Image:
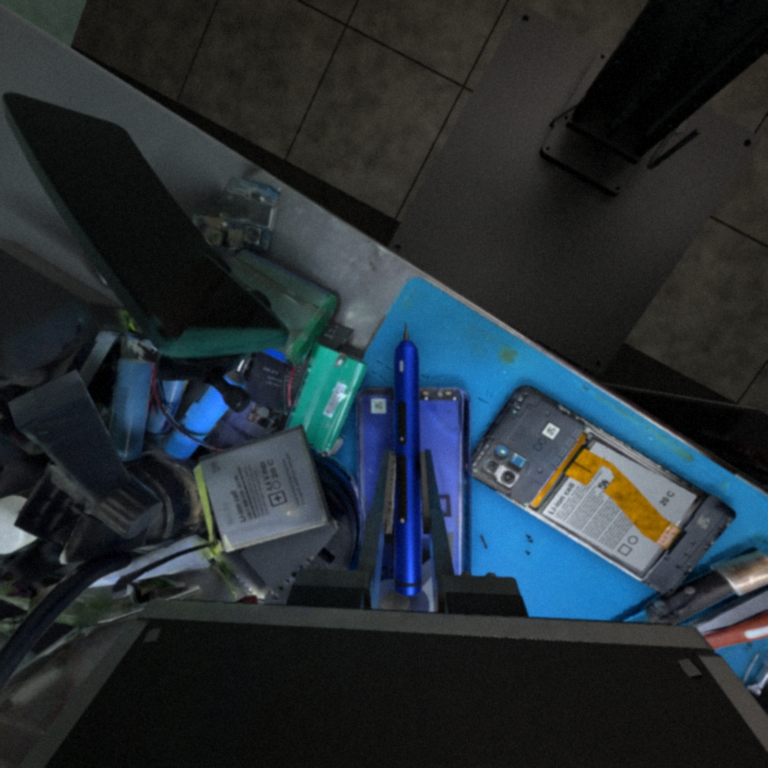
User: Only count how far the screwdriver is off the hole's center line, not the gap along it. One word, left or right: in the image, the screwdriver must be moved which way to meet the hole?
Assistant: left
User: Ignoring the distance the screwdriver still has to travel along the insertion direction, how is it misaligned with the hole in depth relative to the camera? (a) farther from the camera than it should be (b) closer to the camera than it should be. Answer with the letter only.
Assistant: a
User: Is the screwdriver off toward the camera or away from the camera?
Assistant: away from the camera
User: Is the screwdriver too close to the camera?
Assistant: No.
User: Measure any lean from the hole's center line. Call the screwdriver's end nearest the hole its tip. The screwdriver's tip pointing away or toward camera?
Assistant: toward
